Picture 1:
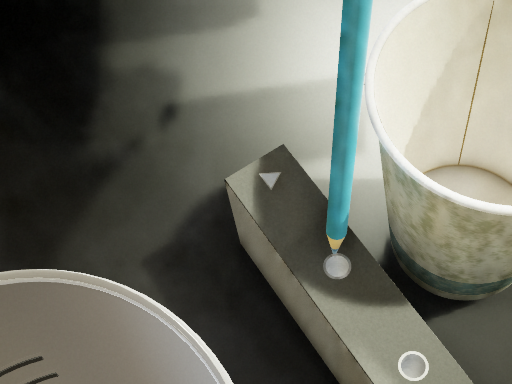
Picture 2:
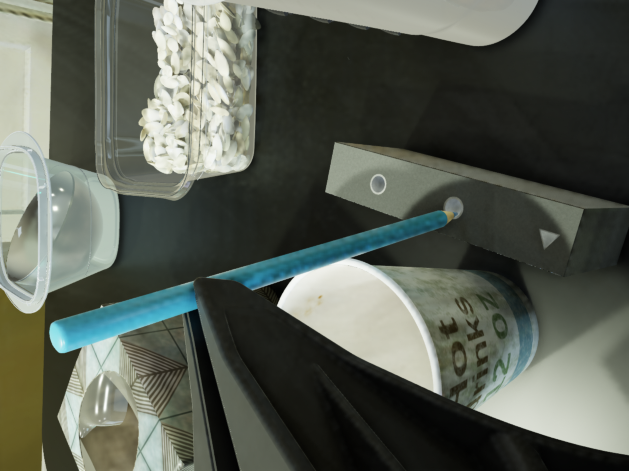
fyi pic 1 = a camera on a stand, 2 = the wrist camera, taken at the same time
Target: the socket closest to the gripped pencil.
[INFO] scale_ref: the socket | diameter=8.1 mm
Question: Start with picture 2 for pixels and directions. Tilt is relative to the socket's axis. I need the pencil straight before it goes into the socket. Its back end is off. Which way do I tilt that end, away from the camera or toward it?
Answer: Away from the camera.

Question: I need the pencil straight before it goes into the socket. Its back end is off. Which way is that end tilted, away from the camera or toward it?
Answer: Toward the camera.

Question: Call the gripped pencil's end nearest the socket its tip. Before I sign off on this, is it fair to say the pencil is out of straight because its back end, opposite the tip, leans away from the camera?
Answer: No

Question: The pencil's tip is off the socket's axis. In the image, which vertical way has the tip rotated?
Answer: Up

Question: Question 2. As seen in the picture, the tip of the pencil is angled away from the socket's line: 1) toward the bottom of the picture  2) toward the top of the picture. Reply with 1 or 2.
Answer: 2

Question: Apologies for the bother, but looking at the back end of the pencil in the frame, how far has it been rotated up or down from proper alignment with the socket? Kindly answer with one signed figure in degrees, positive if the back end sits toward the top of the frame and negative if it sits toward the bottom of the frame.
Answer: -8°

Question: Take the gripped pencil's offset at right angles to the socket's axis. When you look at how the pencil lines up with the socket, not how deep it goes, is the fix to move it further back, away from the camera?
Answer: Yes

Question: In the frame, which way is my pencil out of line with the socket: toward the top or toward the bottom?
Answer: bottom
